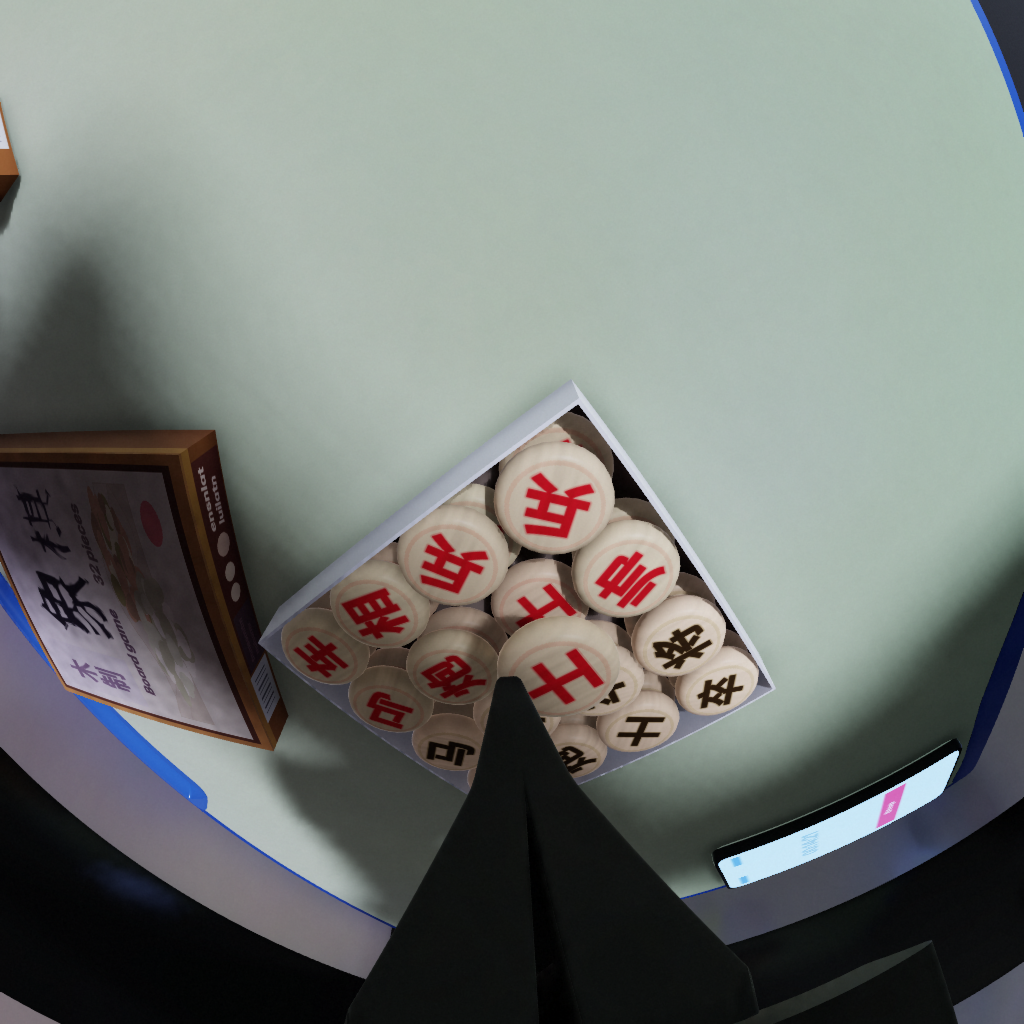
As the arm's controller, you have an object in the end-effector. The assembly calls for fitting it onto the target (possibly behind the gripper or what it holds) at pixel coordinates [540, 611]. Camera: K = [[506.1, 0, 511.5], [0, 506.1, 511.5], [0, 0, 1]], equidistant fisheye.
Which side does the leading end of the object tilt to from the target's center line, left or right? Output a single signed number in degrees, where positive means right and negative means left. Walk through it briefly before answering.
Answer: Leading end at [557, 656]
10 mm back along its center line: [560, 687]
If it were straight, that would be at [559, 689]
The difference has a component of 1.0 px right
At about 4.79 px/mm, that's 1.0 / 4.79 = 0.2 mm
Its tail end leans asin(0.2 / 10) = 1° that way, so its leading end points left
Answer: -1
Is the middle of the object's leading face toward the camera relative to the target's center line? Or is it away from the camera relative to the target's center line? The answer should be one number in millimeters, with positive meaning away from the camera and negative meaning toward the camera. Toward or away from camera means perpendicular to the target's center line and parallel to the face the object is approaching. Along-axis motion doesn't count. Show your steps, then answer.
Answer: Leading end at [557, 656], target at [540, 611]
Gap along the axis ≈ 22.4 mm
Pushed straight on, it lands at [552, 596]
Its miss has a component of 14.2 px toward the camera
Scale that way ≈ 2.98 px/mm
Offset = 14.2 / 2.98 = 4.8 mm
Answer: -4.8
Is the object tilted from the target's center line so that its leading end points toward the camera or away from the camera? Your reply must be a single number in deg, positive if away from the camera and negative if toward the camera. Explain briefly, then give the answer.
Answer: If it were straight, the object would be seen about 44° from end-on
It's seen about 41° from end-on
Its tail end leans 44 - 41 = 3° toward the camera, so its leading end points away from the camera
Answer: 3
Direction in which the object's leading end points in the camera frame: [0.00, -0.42, 0.91]
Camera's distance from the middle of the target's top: 13.5 cm
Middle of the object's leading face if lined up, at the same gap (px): [543, 672]
